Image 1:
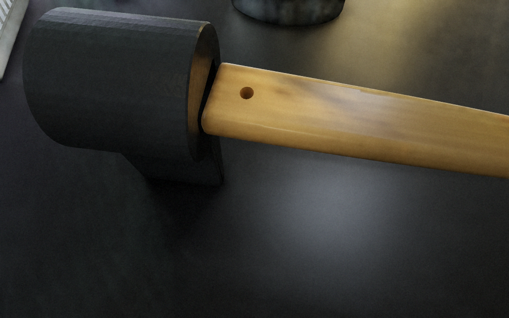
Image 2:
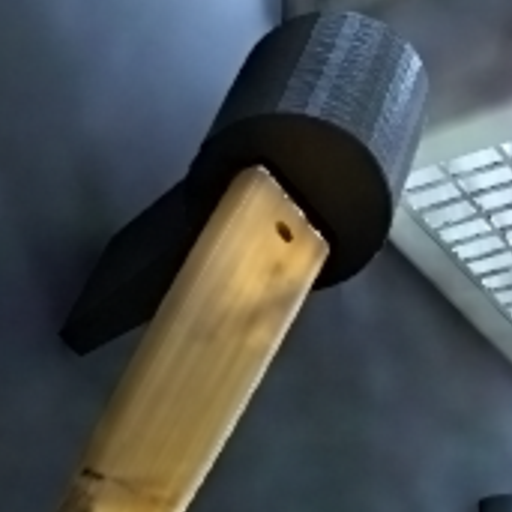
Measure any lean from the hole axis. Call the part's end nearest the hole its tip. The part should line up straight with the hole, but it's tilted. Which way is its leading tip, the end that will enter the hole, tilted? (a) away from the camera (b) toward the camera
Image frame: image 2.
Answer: a

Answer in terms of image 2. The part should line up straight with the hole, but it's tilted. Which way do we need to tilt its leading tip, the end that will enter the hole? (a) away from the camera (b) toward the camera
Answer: b

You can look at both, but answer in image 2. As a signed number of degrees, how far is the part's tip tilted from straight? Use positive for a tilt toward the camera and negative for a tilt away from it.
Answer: -4°

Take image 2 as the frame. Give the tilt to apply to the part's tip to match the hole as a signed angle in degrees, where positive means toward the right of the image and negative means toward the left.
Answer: -2°

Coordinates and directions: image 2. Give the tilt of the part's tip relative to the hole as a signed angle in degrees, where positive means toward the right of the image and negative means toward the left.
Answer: +2°
